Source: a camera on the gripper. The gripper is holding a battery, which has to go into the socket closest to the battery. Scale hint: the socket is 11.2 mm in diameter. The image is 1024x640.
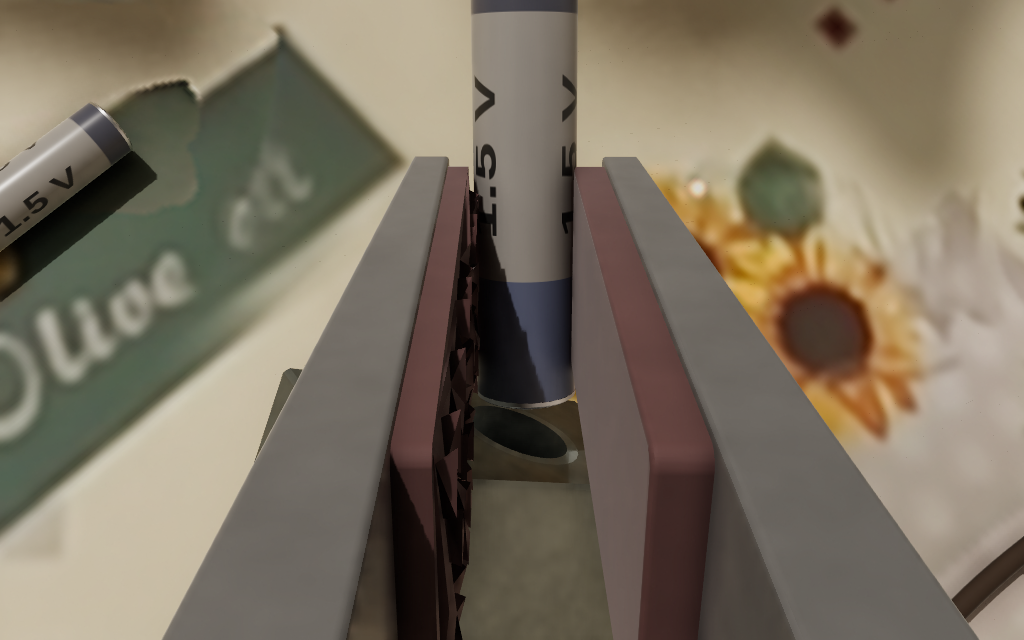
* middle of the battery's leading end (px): [526, 404]
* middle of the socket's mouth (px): [517, 430]
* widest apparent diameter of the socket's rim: 106 px
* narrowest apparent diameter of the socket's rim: 37 px
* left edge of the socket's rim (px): [468, 411]
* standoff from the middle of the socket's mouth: 0.32 cm
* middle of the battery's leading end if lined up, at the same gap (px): [528, 404]
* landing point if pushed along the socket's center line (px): [515, 431]
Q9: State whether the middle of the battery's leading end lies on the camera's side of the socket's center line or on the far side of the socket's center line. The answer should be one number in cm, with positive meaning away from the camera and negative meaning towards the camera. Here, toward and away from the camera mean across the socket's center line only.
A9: -0.04
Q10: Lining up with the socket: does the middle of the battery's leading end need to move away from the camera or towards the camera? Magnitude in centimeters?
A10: away, 0.04 cm
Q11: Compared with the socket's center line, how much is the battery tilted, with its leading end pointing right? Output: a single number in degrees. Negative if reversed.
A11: 21
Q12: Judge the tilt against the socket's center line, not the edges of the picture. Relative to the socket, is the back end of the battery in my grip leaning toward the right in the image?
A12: No
